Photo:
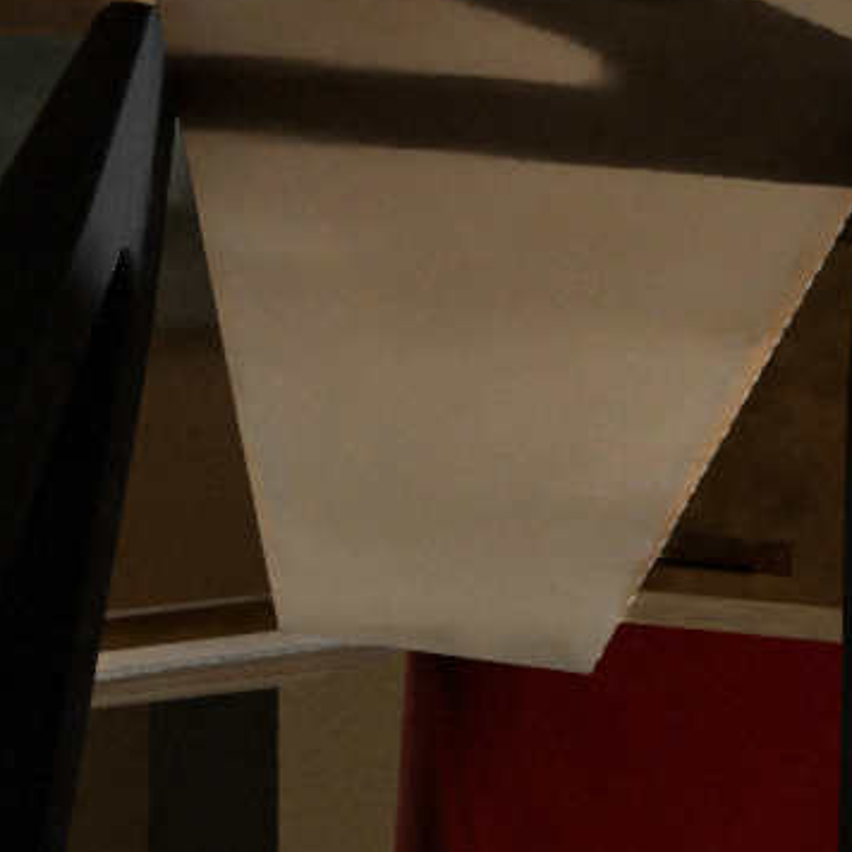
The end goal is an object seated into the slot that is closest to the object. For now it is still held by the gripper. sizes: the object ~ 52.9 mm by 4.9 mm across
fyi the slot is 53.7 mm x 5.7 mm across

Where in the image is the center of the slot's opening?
(636,545)
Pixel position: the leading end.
(435,638)
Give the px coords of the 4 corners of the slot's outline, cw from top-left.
(483,514), (791,542), (792,577), (481,548)
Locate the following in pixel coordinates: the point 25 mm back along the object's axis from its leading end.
(439,607)
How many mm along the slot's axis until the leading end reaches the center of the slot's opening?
Hard to tell from nearly end-on: about 0 to 17 mm. A look from the side would settle it.
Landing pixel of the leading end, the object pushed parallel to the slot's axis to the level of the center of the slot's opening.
(434,638)
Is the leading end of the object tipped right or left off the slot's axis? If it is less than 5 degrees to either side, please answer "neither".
neither
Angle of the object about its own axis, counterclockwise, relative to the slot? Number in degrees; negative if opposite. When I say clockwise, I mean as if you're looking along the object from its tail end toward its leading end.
-2
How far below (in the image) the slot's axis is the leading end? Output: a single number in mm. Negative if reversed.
15
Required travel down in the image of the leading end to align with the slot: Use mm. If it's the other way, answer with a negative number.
-15
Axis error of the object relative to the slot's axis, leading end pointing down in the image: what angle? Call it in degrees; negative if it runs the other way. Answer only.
6
